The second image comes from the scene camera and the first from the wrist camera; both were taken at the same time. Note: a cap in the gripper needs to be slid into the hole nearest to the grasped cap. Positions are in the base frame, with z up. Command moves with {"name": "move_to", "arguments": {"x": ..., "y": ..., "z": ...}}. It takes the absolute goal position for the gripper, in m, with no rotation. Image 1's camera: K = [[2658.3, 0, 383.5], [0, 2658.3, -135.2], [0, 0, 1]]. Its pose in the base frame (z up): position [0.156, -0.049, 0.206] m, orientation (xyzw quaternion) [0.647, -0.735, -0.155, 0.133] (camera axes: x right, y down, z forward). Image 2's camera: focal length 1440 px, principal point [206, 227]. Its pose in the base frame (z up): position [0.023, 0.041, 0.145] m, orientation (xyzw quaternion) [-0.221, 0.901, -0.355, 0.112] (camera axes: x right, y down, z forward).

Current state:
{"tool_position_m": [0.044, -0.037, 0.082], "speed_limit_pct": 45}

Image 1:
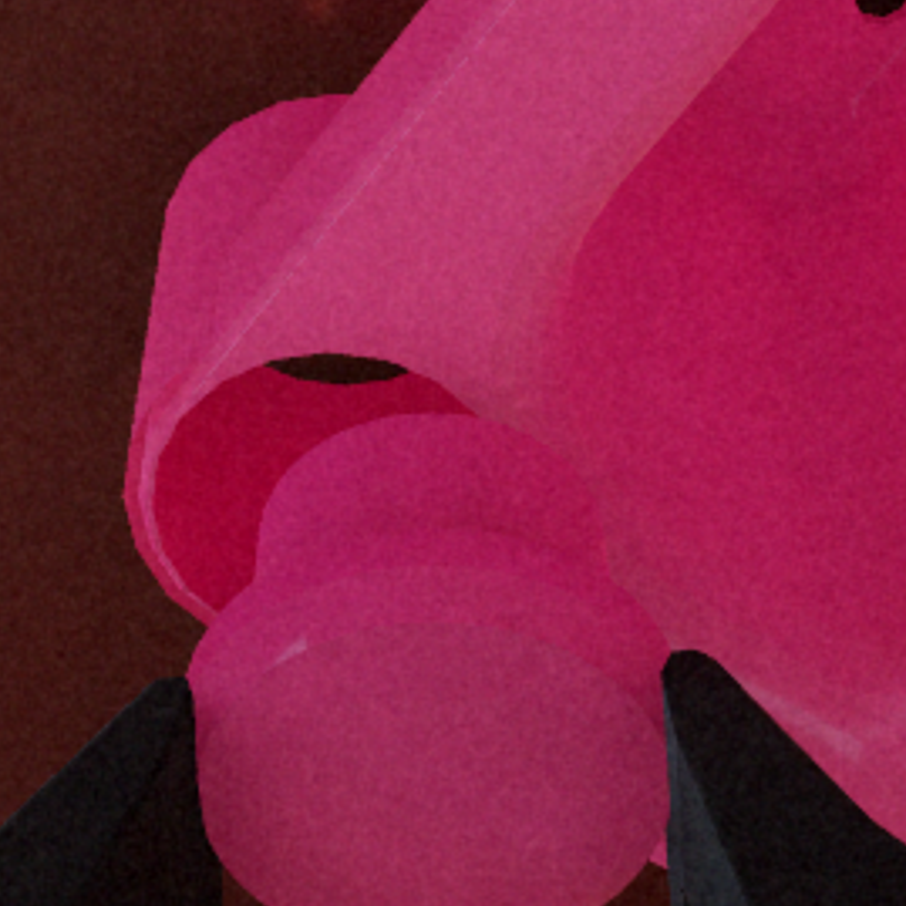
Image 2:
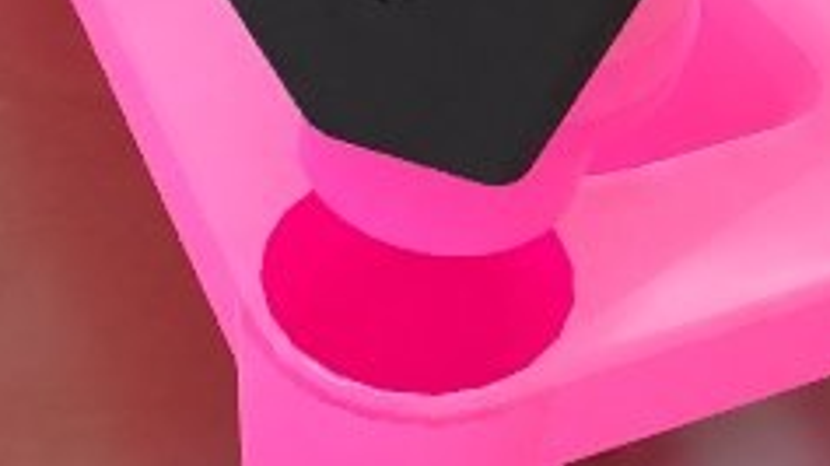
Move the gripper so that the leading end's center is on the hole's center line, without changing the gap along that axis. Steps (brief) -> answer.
Now at [0.044, -0.037, 0.082]
Move by [-0.001, 0.007, 0.000]
x: 0.044 - 0.001 = 0.043
y: -0.037 + 0.007 = -0.030
z: 0.082 + 0.000 = 0.082
Final answer: {"name": "move_to", "arguments": {"x": 0.043, "y": -0.030, "z": 0.082}}
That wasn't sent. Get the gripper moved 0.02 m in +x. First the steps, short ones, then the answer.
Now at [0.044, -0.037, 0.082]
Move by [0.020, 0.000, 0.000]
x: 0.044 + 0.020 = 0.064
y: -0.037 + 0.000 = -0.037
z: 0.082 + 0.000 = 0.082
Final answer: {"name": "move_to", "arguments": {"x": 0.064, "y": -0.037, "z": 0.082}}
